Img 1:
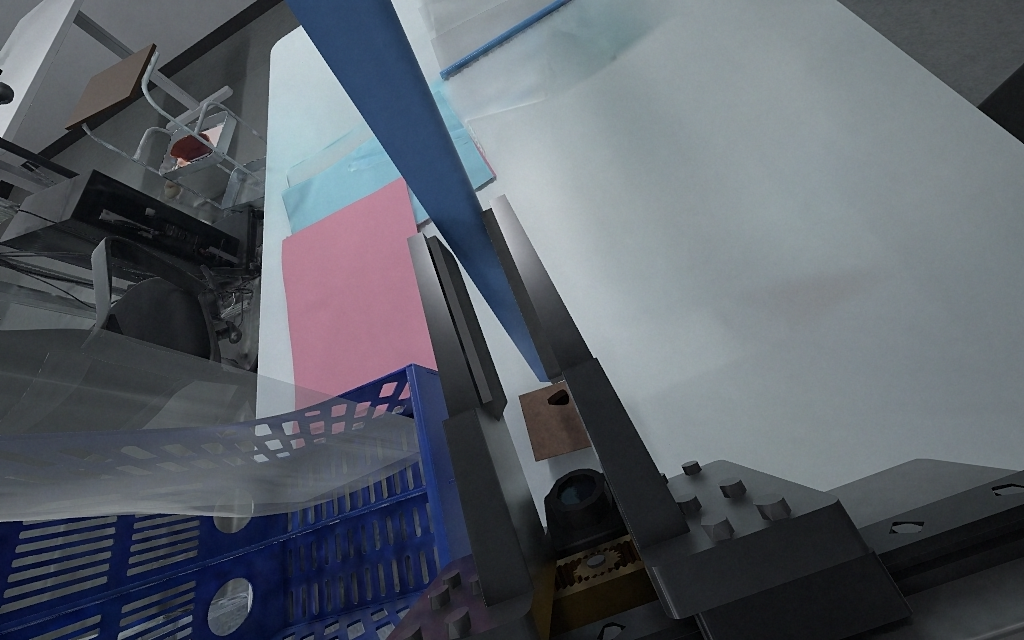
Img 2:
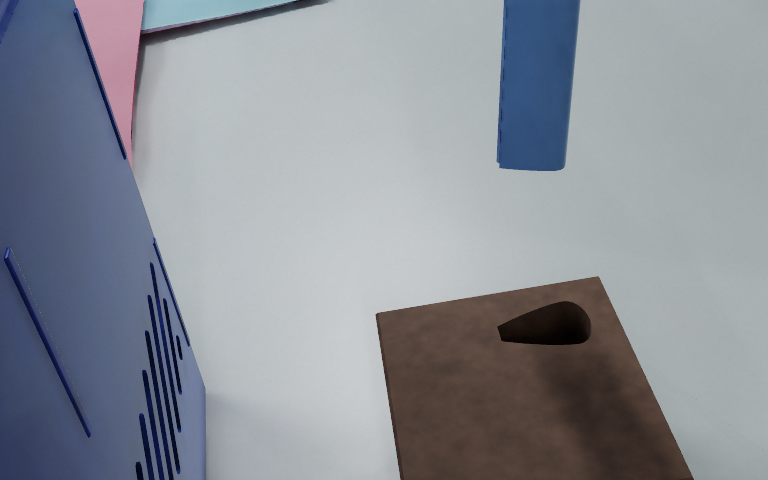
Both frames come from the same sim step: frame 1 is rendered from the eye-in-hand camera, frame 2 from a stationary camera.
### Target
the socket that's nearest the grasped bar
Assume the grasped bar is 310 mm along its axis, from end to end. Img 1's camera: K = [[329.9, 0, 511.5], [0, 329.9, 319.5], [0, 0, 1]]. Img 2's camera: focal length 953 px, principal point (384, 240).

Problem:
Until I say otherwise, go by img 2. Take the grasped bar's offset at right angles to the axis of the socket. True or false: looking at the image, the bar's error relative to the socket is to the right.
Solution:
False
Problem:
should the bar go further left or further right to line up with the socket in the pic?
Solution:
further right
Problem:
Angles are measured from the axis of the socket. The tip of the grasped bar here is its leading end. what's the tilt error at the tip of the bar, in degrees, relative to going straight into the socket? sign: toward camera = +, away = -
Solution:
+4°
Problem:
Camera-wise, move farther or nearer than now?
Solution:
Nearer
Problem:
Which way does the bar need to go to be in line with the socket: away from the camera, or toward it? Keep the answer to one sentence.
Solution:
It needs to go toward the camera.
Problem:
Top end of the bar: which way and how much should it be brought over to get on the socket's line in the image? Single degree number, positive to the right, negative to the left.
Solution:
-5°
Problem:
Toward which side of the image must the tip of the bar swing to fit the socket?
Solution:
Right
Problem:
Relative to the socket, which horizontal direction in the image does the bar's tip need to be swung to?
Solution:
Right
